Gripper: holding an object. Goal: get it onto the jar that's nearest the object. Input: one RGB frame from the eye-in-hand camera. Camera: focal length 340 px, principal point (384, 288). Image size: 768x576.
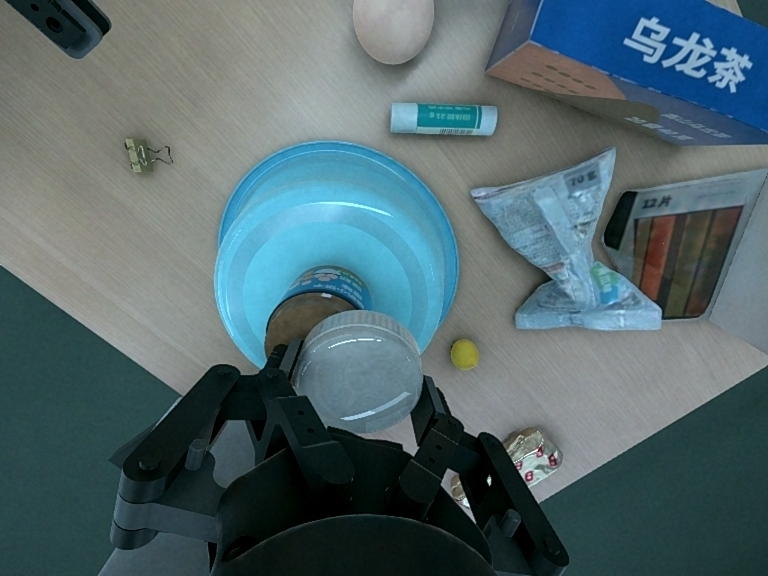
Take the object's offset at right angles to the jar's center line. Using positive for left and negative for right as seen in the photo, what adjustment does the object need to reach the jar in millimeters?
+28 mm

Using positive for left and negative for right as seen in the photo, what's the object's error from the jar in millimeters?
-28 mm

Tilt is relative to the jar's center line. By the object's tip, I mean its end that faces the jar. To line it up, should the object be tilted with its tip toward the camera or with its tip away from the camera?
Tilt it 2.4° with its tip away from the camera.
